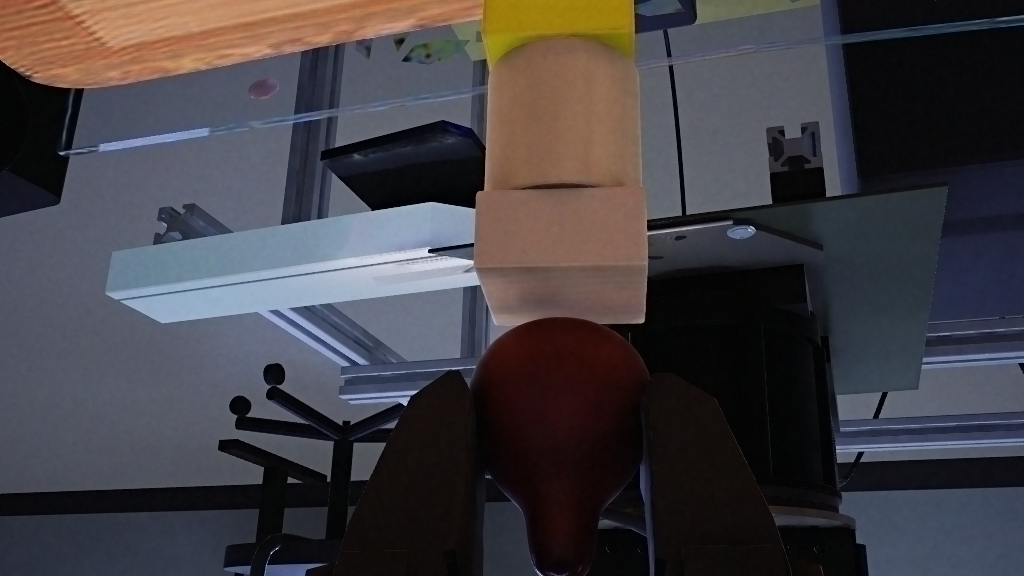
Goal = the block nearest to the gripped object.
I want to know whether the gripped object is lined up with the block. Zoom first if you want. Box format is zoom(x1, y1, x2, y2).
zoom(420, 146, 850, 576)
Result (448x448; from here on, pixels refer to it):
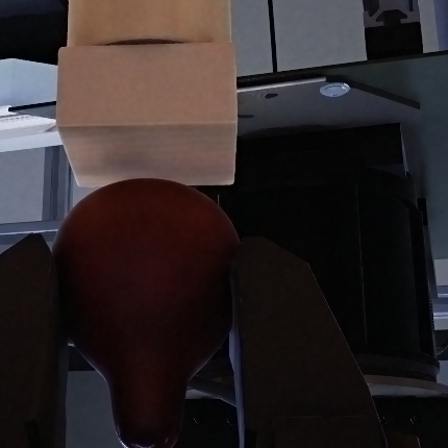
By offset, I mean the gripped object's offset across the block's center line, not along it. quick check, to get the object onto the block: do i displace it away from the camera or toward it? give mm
toward the camera, 3.4 mm
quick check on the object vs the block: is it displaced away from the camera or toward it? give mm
away from the camera, 3.4 mm
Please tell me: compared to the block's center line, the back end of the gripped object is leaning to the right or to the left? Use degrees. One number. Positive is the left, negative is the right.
-1
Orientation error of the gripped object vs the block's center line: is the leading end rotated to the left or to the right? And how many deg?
1° left
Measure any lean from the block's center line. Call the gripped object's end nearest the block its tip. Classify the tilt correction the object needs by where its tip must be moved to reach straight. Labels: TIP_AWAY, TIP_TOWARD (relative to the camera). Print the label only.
TIP_TOWARD
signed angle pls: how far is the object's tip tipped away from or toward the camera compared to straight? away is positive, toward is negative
+21°
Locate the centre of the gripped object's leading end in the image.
(146, 217)
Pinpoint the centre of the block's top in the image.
(150, 158)
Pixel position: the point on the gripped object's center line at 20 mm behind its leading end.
(147, 315)
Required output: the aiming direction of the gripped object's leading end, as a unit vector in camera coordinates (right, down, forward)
[0.03, -0.74, 0.67]
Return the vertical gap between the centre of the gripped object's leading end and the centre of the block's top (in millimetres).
9.6
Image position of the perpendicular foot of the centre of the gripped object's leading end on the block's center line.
(150, 211)
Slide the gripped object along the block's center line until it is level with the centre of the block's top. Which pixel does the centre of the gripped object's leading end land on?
(146, 165)
